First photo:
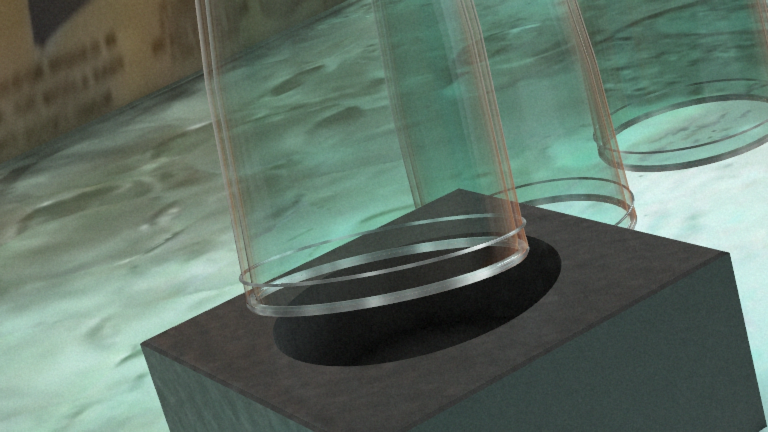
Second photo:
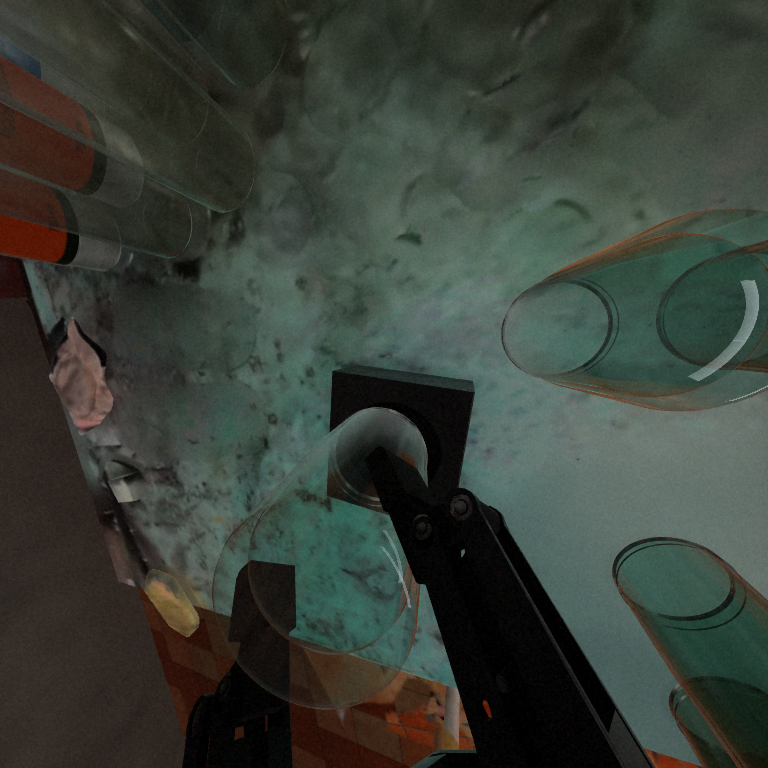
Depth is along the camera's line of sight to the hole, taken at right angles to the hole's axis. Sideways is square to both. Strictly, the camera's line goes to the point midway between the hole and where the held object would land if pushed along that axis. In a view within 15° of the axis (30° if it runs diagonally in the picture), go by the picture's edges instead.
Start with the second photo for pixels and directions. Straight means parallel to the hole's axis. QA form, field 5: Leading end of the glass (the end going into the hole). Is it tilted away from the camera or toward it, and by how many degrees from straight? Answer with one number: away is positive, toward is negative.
11.7°
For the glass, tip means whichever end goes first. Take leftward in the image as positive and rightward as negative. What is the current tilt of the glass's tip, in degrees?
4.7°
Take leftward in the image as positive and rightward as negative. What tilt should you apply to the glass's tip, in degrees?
-4.7°
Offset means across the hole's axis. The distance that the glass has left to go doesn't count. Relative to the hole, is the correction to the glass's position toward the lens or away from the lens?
Toward the lens
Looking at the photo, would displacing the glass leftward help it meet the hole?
No
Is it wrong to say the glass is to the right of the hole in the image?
Yes
